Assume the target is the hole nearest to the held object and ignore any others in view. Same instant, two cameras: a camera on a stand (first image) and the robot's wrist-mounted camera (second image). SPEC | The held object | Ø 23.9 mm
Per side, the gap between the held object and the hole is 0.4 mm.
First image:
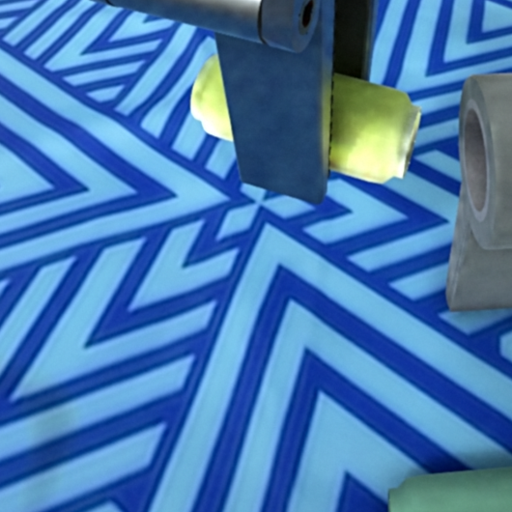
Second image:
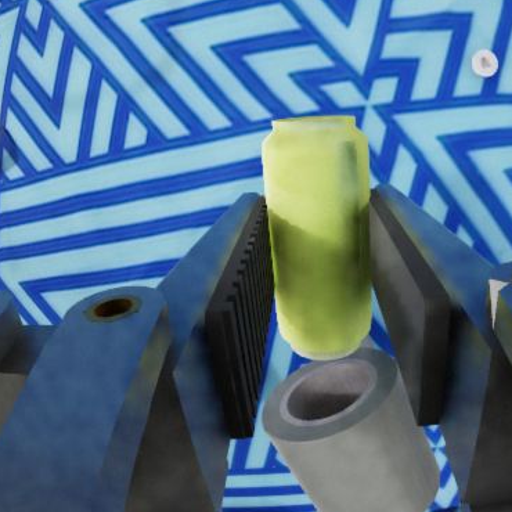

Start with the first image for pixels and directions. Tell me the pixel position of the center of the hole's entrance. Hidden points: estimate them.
[474, 159]
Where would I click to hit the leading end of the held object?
[412, 142]
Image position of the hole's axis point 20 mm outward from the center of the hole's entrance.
[393, 162]
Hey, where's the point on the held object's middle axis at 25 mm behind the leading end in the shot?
[318, 116]
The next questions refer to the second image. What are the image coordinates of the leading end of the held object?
[326, 340]
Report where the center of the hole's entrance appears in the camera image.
[327, 390]
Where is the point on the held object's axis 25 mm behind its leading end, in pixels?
[320, 250]
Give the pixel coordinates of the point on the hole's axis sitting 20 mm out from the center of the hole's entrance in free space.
[297, 331]
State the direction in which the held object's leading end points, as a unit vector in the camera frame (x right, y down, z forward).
[0.05, 0.94, 0.33]
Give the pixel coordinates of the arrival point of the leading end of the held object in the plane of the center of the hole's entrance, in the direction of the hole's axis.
[346, 384]
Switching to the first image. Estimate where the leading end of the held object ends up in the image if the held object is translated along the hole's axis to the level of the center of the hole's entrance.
[470, 139]
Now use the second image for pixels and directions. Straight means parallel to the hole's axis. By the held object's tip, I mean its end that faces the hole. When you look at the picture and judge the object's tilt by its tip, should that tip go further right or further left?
The tip should go further right.
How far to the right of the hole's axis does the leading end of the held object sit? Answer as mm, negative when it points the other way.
6
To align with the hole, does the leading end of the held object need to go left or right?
Left
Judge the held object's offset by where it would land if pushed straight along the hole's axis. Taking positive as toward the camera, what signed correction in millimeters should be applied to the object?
-2 mm
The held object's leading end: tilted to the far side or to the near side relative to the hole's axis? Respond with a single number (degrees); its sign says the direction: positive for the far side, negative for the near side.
8
